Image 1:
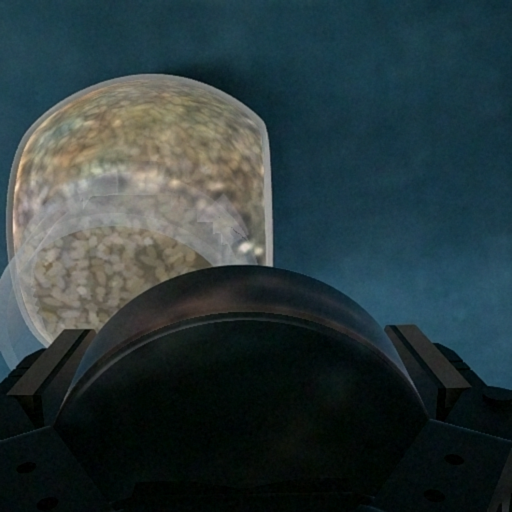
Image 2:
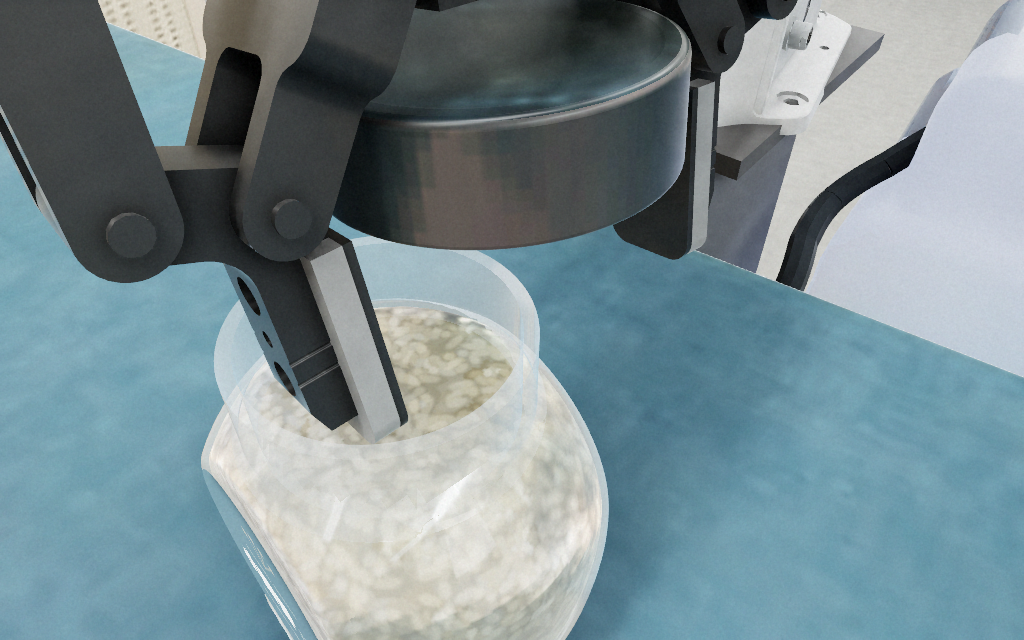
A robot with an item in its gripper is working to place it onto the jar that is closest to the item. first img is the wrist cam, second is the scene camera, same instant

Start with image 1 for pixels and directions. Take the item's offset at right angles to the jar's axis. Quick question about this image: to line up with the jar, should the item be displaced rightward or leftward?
It should be displaced leftward.
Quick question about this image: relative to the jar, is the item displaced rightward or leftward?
It's displaced rightward.
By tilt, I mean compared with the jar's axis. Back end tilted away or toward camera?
toward
